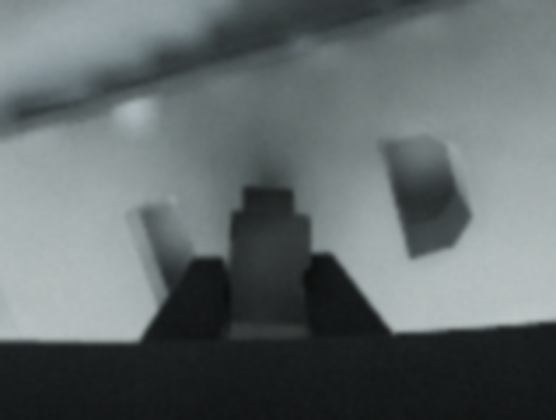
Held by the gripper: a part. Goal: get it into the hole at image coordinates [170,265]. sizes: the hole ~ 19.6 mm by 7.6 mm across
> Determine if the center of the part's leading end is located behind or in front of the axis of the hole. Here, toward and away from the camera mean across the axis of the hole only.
in front
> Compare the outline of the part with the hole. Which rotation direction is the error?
Clockwise
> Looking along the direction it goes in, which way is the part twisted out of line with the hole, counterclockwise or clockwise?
It's twisted 21° clockwise out of line.
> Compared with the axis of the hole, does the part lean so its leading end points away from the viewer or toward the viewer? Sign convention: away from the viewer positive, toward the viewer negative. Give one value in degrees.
-7
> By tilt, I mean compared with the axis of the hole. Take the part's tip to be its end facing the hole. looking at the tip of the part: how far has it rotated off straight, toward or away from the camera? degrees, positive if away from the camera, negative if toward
-7°
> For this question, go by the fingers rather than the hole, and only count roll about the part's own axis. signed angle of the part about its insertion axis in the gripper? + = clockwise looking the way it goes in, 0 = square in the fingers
+6°
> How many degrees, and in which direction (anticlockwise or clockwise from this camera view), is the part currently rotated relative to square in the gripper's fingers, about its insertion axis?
6°, clockwise
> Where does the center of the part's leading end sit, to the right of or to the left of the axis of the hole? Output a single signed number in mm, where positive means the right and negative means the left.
13
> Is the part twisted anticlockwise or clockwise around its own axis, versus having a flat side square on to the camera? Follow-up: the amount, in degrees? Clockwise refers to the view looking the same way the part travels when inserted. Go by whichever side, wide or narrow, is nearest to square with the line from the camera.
clockwise, 7°
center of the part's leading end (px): [262, 246]
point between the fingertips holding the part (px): [254, 285]
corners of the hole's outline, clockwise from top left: [122, 210], [175, 196], [216, 317], [165, 330]
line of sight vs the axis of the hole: 25°
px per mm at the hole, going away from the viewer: 6.4
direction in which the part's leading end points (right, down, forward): [0.05, -0.30, 0.95]
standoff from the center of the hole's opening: 2 mm
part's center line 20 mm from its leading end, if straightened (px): [266, 313]
